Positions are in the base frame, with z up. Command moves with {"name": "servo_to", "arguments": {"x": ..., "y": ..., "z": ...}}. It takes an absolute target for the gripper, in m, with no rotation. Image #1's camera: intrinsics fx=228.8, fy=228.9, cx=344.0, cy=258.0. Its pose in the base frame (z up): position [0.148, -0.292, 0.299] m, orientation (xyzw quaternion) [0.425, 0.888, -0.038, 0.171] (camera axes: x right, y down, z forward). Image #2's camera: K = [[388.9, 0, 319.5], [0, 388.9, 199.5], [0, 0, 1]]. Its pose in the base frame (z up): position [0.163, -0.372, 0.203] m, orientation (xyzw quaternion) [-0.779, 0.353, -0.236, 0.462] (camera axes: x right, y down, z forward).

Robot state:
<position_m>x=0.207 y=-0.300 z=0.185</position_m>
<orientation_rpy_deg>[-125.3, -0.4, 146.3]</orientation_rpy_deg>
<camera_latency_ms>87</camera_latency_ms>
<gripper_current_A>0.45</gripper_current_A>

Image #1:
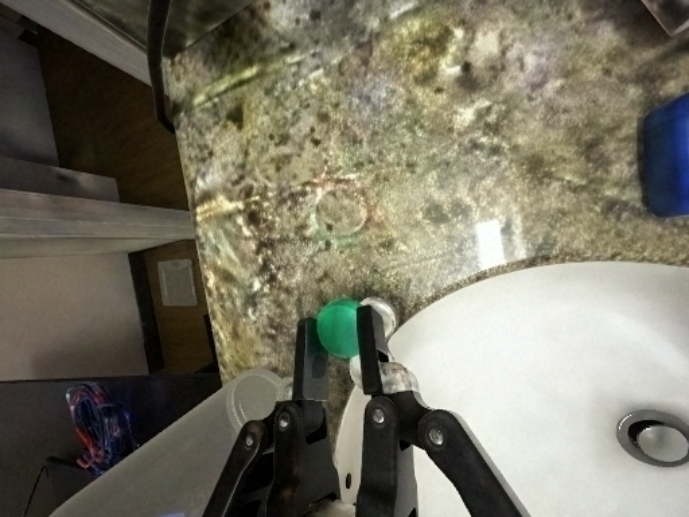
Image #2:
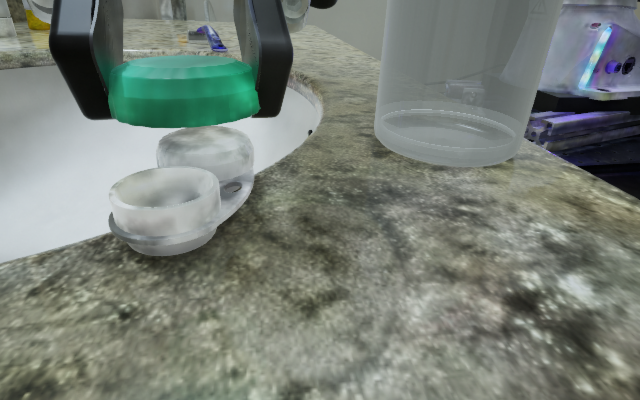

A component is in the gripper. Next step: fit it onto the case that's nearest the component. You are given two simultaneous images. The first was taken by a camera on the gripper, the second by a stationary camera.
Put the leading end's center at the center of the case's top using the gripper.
{"name": "servo_to", "arguments": {"x": 0.204, "y": -0.289, "z": 0.163}}
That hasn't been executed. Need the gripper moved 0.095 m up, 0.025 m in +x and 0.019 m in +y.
{"name": "servo_to", "arguments": {"x": 0.232, "y": -0.281, "z": 0.280}}
